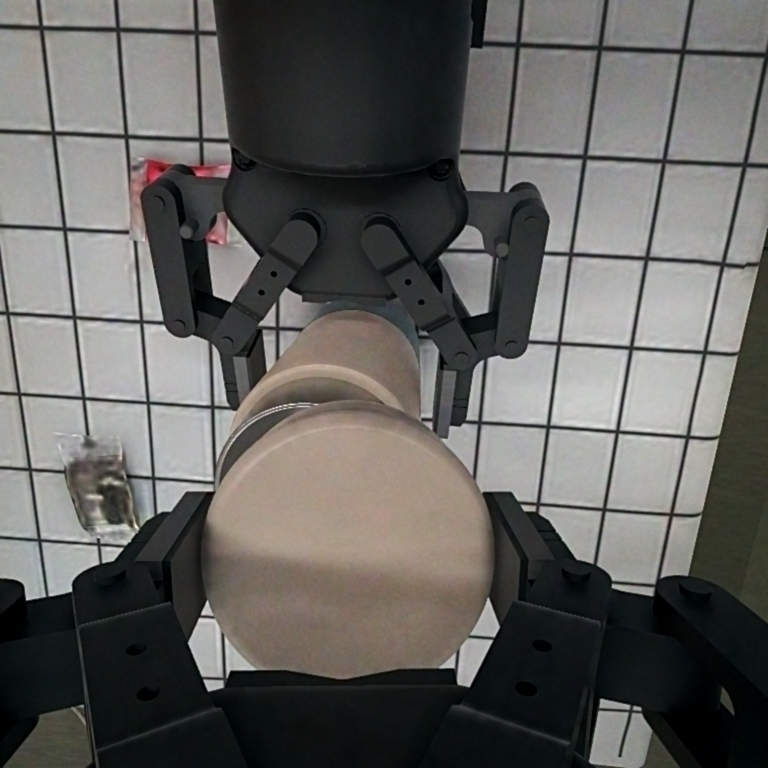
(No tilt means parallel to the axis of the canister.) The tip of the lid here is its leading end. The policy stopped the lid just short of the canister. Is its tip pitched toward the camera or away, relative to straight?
Its tip is pitched away from the camera.
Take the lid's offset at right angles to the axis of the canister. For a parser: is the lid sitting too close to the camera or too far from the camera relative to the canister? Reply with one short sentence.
It is too close to the camera.
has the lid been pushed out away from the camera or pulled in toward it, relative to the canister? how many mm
pulled in toward the camera, 4.2 mm
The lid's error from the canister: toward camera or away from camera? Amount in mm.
Toward camera, 4.2 mm.
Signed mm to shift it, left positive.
13.0 mm
